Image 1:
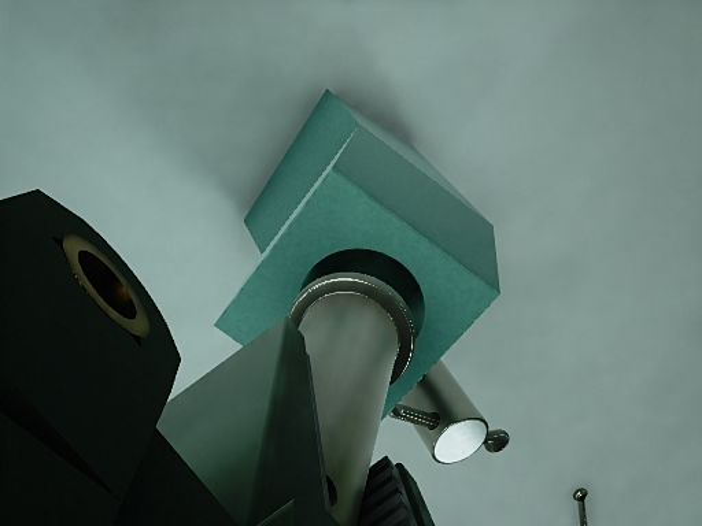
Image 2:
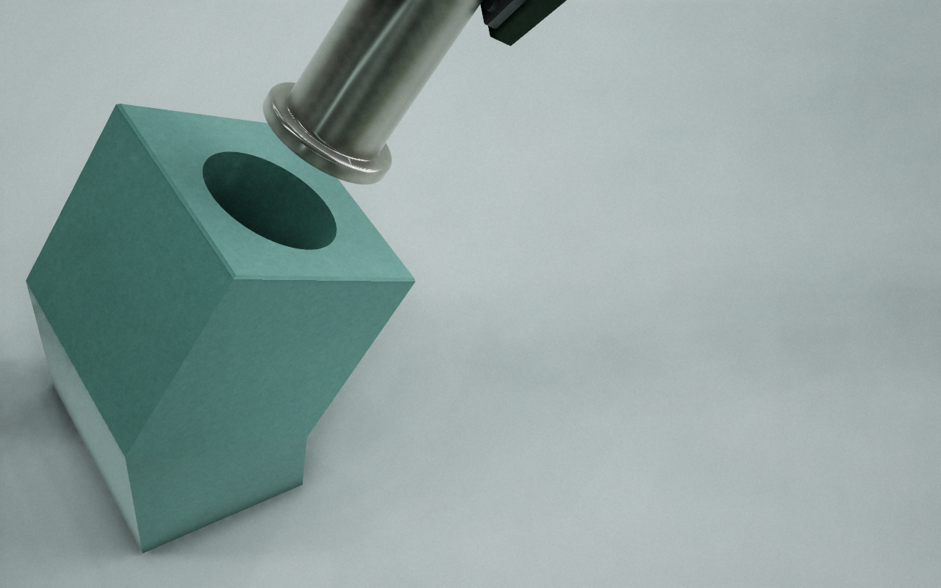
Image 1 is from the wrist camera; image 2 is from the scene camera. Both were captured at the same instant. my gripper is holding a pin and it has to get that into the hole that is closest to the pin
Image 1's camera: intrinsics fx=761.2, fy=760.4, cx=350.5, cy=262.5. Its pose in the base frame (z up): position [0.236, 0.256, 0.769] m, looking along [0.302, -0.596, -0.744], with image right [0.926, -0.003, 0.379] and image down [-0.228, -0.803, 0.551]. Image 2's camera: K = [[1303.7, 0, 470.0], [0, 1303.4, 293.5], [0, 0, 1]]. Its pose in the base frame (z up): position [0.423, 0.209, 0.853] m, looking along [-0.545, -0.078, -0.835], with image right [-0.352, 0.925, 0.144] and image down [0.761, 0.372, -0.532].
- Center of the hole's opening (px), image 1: (361, 308)
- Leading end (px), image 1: (351, 331)
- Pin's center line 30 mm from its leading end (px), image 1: (322, 409)
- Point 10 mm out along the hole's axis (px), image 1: (355, 328)
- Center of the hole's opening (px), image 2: (271, 199)
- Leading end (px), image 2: (323, 140)
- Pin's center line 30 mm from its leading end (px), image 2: (409, 8)
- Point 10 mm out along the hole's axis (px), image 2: (295, 159)
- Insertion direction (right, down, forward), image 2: [-0.53, 0.72, 0.45]
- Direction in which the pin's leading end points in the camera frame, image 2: [-0.55, 0.72, 0.43]
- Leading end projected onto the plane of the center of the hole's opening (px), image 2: (282, 207)
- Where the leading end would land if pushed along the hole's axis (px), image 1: (361, 297)
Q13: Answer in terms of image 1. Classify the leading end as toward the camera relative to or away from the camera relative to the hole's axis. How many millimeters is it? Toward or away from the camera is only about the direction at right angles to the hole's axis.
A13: Toward, 2.6 mm
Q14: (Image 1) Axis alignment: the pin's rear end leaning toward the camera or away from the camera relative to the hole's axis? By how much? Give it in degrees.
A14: Toward, 1°
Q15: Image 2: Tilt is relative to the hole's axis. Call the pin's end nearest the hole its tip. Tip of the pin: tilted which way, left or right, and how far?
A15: 2° to the left
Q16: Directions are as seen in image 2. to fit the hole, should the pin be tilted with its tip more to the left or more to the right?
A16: right
